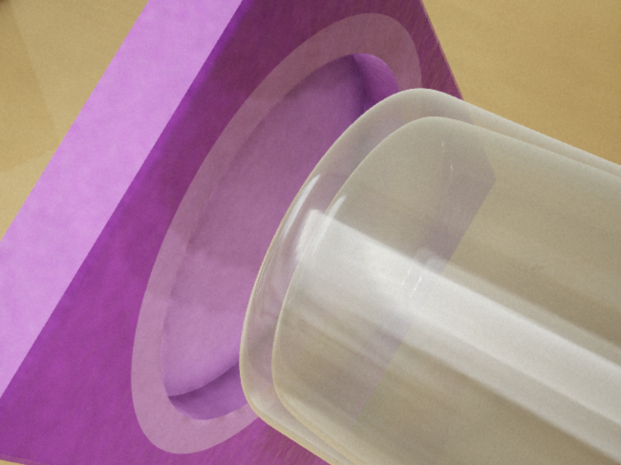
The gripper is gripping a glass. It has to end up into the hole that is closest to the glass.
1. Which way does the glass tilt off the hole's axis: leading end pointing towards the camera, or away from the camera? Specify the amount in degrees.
0°
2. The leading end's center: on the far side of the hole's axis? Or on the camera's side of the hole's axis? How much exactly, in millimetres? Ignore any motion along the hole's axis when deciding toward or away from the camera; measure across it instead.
11.8 mm to the far side
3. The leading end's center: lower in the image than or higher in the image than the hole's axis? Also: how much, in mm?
3.3 mm higher
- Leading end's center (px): (341,252)
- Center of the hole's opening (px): (292,244)
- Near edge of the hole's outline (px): (207,200)
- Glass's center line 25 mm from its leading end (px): (442,305)
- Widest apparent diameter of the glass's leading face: 349 px
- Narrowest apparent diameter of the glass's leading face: 130 px
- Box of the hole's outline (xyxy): [161, 53, 401, 419]
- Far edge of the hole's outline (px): (354,275)
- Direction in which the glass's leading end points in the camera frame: [-0.79, -0.43, 0.43]
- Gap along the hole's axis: 5.7 mm
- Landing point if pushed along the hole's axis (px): (319,240)
